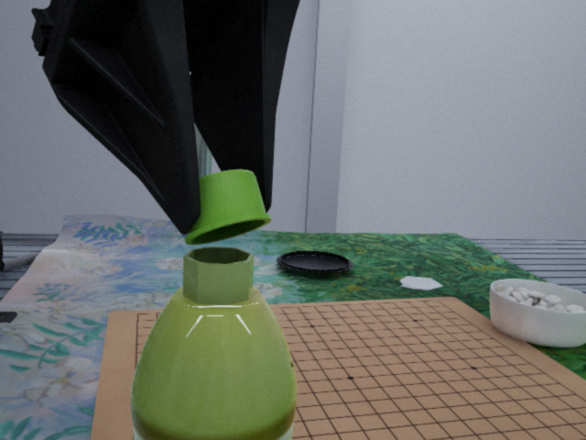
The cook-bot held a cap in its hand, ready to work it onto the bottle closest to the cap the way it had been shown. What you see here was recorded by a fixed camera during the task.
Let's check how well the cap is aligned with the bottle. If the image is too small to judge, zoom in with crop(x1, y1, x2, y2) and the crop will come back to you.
crop(150, 140, 320, 310)
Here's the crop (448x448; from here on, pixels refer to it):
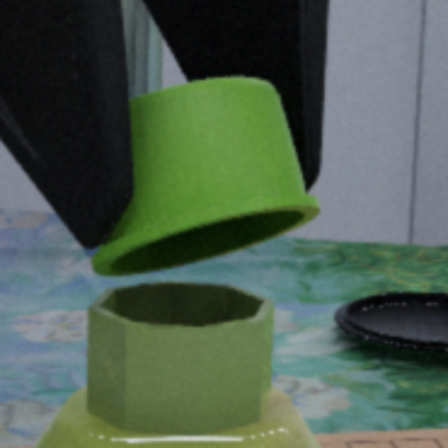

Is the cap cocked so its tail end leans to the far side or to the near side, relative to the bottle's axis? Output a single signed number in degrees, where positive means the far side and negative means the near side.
23

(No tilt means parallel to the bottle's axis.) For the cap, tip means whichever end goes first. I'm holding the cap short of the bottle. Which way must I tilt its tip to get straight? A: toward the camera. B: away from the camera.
B

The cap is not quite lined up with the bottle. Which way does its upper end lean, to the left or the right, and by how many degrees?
To the left, 16°

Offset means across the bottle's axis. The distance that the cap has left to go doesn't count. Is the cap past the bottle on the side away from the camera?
No

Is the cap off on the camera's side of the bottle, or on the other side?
the camera's side
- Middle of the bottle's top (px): (182, 303)
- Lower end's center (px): (208, 241)
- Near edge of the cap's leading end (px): (195, 224)
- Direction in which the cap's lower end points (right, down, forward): [0.28, 0.95, -0.15]
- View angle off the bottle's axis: 75°
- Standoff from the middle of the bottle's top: 9.9 mm
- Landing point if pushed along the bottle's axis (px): (206, 309)
